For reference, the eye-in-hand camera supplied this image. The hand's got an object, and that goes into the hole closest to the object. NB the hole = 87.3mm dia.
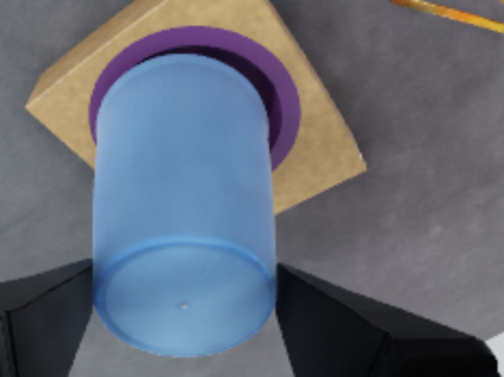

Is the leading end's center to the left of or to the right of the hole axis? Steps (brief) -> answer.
Leading end at (182,134), hole at (195,124)
Gap along the axis ≈ 7.9 mm
Pushed straight in, it lands at (182,125)
Its miss has a component of 12.6 px to the left
Scale that way ≈ 2.01 px/mm
Offset = 12.6 / 2.01 = 6.3 mm
=> Left

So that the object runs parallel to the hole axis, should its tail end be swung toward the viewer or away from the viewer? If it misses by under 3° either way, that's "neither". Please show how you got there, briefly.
Leading end at (182,134)
50 mm back along its center line: (183,195)
If it were straight, that would be at (182,208)
The difference has a component of 12.3 px toward the viewer
At about 1.76 px/mm, that's 12.3 / 1.76 = 7.0 mm
Its tail end leans asin(7.0 / 50) = 8° that way, so its leading end points away from the viewer
=> Away

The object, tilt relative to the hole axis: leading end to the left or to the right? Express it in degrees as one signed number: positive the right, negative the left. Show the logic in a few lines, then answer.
Leading end at (182,134)
50 mm back along its center line: (183,195)
If it were straight, that would be at (182,208)
The difference has a component of 1.3 px to the right
At about 2.5 px/mm, that's 1.3 / 2.5 = 0.5 mm
Its tail end leans asin(0.5 / 50) = 1° that way, so its leading end points to the left
=> -1
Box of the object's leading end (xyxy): [96, 53, 267, 203]
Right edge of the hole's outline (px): (281,124)
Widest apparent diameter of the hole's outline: 174 px
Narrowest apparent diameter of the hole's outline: 142 px
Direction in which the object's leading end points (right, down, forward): [0.01, -0.59, 0.80]
